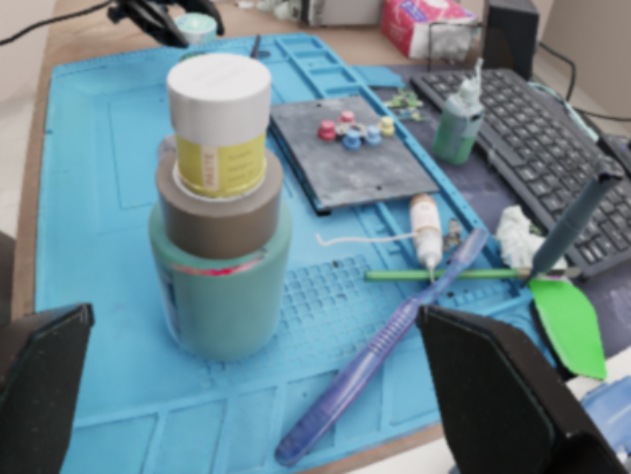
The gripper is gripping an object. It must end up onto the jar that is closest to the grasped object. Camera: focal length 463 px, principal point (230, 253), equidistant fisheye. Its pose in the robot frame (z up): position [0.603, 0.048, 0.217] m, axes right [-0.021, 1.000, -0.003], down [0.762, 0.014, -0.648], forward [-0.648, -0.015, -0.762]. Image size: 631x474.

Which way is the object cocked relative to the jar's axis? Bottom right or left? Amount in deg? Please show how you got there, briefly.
Bottom at (194, 34)
10 mm back along its center line: (194, 24)
If it were straight, that would be at (193, 24)
The difference has a component of 1.0 px right
At about 1.17 px/mm, that's 1.0 / 1.17 = 0.9 mm
Its upper end leans asin(0.9 / 10) = 5° that way, so its bottom points left
Final answer: 5° left

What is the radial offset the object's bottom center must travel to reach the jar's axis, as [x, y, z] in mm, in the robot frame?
[1.9, 1.7, 0.0]

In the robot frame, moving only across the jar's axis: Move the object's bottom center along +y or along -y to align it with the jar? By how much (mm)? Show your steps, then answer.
Move right ≈ 1.5 mm, along [-0.10, 0.99, 0.00]
Move to the far side ≈ -2.0 mm, along [-0.99, -0.10, 0.00]
y: 1.5 × 0.99 + -2.0 × -0.1 = 1.7 mm
Final answer: 1.7 mm +y

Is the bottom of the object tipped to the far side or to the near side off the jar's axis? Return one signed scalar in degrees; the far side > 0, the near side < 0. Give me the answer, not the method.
7

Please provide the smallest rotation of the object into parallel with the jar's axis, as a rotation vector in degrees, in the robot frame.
[5, -6, 0]

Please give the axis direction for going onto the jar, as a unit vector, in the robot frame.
[0.00, 0.00, -1.00]

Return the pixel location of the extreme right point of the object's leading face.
(215, 34)

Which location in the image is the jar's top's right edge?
(215, 58)

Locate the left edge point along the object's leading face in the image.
(172, 34)

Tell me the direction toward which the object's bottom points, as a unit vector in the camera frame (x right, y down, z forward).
[-0.09, 0.56, 0.82]

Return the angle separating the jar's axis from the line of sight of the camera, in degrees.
64

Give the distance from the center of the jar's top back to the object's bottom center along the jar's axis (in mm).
24.1

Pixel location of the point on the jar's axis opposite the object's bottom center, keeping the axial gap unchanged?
(195, 35)

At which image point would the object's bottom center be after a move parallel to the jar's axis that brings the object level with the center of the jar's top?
(195, 58)
